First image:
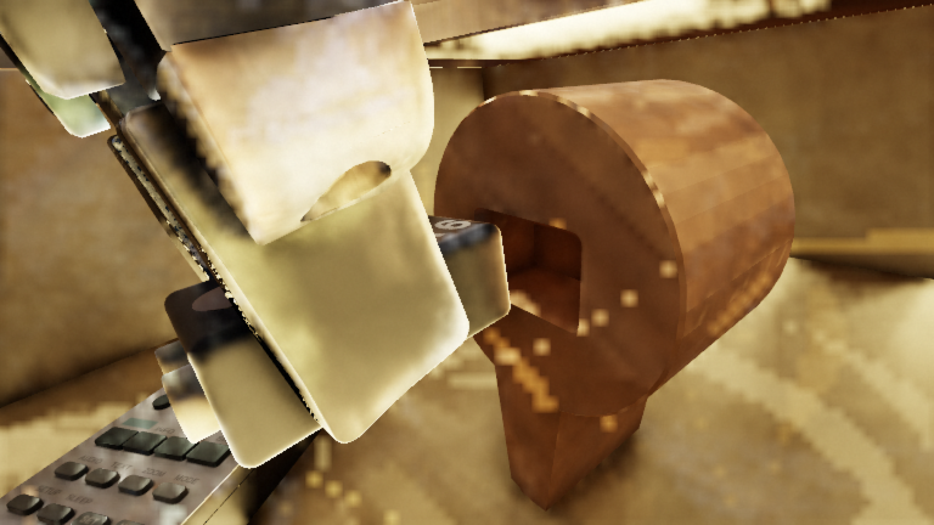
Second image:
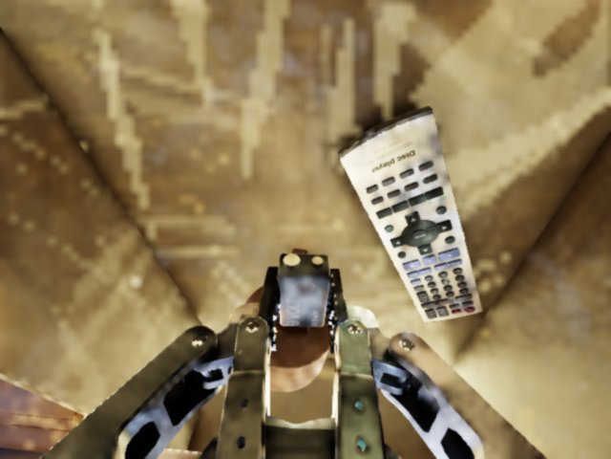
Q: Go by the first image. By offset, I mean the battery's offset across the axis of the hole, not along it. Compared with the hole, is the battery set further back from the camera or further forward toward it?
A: Further back
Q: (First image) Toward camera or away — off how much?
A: 6 mm away from the camera.
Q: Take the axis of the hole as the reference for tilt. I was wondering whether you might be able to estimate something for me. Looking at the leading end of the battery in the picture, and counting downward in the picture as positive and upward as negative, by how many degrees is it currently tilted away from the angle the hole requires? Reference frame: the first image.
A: -4°
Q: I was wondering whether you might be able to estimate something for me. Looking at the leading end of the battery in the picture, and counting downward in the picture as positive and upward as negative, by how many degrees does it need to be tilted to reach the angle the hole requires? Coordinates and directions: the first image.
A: +4°
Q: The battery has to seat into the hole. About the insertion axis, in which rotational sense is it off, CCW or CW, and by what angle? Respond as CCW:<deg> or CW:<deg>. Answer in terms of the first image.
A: CCW:5
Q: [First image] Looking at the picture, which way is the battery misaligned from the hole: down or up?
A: Up
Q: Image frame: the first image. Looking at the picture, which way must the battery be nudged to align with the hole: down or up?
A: Down
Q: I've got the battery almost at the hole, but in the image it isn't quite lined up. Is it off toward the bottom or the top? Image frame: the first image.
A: top
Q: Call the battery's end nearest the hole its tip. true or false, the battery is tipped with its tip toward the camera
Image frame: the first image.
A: false
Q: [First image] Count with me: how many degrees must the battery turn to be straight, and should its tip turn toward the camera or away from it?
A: 3 degrees, toward the camera.
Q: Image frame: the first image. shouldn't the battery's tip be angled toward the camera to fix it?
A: yes
